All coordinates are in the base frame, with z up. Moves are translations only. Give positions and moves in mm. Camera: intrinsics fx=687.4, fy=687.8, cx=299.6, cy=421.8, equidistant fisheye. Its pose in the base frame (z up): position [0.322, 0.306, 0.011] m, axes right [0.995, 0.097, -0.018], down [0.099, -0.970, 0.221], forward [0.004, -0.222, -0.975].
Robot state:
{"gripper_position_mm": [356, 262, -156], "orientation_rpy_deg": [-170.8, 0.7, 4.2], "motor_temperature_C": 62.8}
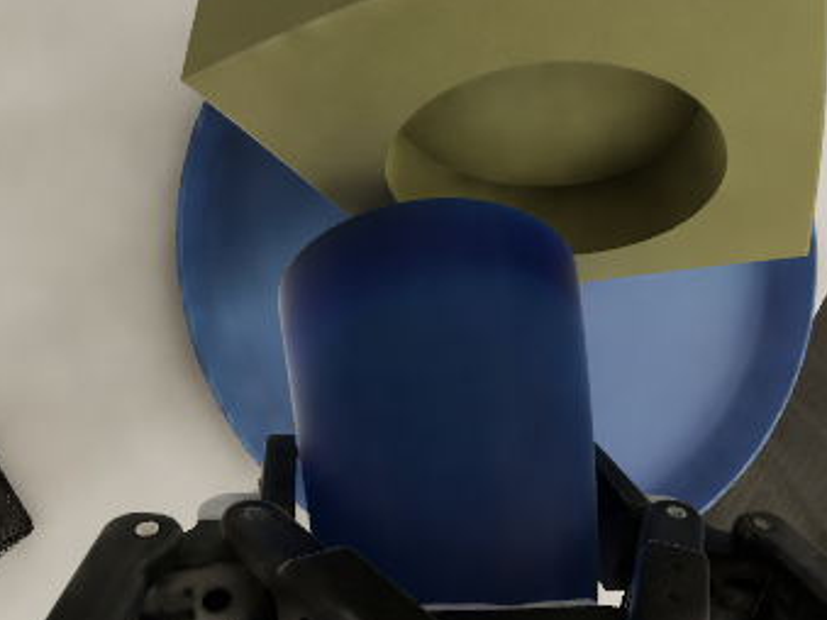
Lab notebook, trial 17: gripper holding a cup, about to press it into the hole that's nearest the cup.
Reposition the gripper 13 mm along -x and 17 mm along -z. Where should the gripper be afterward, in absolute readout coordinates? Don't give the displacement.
[343, 262, -173]
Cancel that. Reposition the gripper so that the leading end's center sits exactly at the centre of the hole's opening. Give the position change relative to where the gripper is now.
[21, 31, 26]
